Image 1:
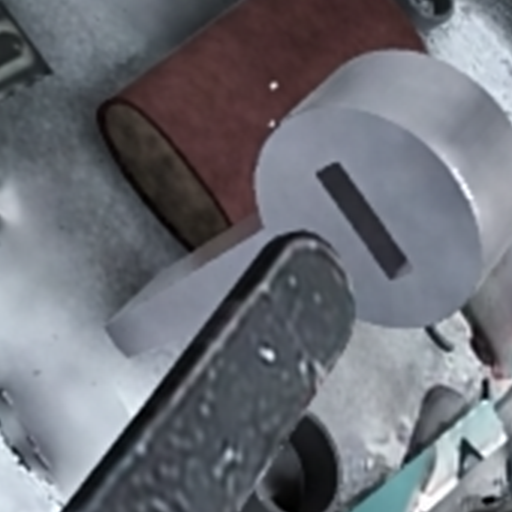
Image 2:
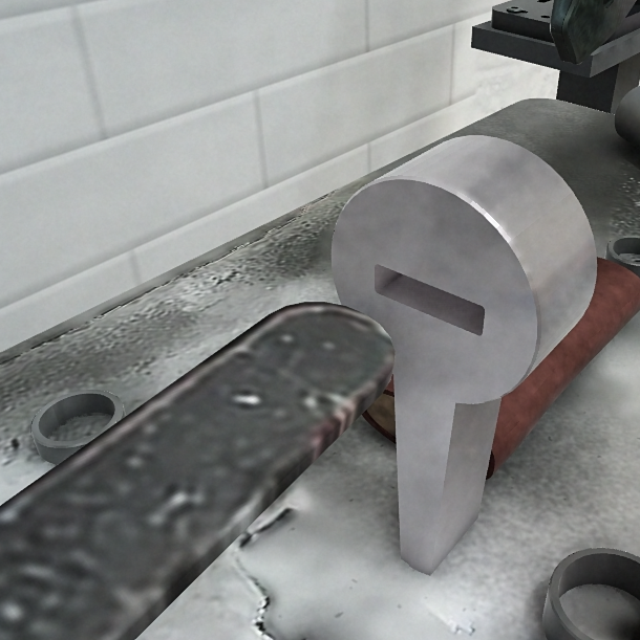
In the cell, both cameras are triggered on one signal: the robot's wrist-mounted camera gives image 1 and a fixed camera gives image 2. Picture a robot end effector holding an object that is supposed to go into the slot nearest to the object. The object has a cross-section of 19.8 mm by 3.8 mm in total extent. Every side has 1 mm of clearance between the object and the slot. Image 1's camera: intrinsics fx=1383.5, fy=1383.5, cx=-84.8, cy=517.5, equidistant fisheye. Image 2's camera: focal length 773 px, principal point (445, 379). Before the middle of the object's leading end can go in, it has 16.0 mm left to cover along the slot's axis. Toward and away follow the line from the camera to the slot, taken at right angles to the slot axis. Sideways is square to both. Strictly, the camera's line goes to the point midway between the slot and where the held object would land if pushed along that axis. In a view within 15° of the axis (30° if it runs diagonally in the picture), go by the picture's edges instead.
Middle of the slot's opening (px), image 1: (364, 221)
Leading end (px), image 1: (332, 259)
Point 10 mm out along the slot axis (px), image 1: (336, 253)
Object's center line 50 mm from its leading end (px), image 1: (176, 479)
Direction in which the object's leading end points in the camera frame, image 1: [0.58, -0.68, 0.46]
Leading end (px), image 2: (363, 321)
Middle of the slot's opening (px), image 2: (427, 299)
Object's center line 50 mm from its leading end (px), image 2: (97, 544)
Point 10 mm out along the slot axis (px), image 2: (391, 327)
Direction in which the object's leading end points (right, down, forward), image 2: [0.47, -0.51, 0.72]
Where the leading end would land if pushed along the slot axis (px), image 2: (423, 276)
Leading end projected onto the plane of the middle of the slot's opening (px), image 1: (378, 208)
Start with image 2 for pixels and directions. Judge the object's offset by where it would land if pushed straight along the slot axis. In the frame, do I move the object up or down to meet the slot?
down
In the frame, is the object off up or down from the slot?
up
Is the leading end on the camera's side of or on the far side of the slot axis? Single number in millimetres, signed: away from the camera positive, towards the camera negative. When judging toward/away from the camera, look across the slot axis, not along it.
-2.4
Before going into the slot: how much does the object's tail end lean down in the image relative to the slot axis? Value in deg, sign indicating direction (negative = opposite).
2
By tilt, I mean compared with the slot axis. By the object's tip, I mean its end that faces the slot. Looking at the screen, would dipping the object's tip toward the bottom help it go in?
Yes
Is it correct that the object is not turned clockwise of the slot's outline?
No
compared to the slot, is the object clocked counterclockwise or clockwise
clockwise
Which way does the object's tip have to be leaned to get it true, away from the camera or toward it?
Toward
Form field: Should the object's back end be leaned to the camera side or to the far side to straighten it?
The back end should be leaned 4° to the far side.
